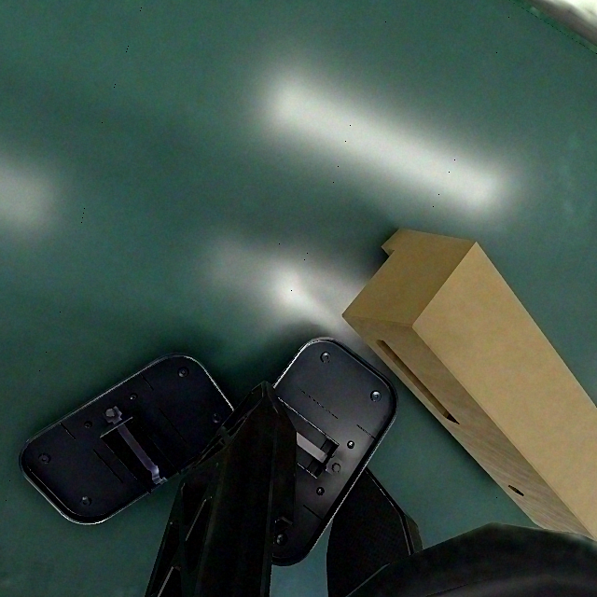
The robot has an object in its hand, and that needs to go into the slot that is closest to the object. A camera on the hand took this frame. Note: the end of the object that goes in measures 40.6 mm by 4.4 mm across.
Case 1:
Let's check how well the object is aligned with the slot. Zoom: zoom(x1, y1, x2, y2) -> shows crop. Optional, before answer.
zoom(210, 210, 520, 520)
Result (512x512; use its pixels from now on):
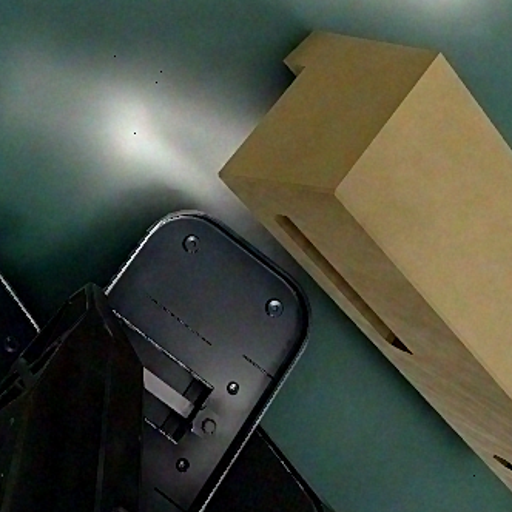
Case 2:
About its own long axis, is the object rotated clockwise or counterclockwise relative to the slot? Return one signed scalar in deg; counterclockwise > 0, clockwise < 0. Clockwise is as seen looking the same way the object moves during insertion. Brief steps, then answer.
Across its leading end, its midline runs from (198, 205) to (307, 290)
Matched to the slot, that would run from (207, 205) to (295, 288)
So it's rolled about 21° counterclockwise
Final answer: 21
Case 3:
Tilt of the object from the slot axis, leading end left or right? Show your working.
Leading end at (252, 248)
30 mm back along its center line: (171, 366)
If it were straight, that would be at (164, 361)
The difference has a component of 8.6 px right
At about 5.04 px/mm, that's 8.6 / 5.04 = 1.7 mm
Its back end leans asin(1.7 / 30) = 3° that way, so its leading end points left
Final answer: Left
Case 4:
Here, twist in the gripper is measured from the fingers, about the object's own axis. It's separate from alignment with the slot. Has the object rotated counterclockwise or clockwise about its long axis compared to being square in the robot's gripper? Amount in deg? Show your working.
Across its leading end, its midline runs from (198, 205) to (307, 290)
Square in the fingers, that would run from (207, 205) to (295, 288)
So it's rolled about 20° counterclockwise
Final answer: Counterclockwise, 20°
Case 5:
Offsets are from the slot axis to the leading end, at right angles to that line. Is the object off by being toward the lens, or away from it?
Away from the lens, 8.9 mm.
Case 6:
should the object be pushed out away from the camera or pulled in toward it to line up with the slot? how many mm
pulled in toward the camera, 8.9 mm
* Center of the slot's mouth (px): (342, 285)
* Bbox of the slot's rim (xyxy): [272, 214, 413, 354]
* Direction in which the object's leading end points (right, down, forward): [0.59, -0.76, 0.27]
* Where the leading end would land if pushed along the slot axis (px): (260, 238)
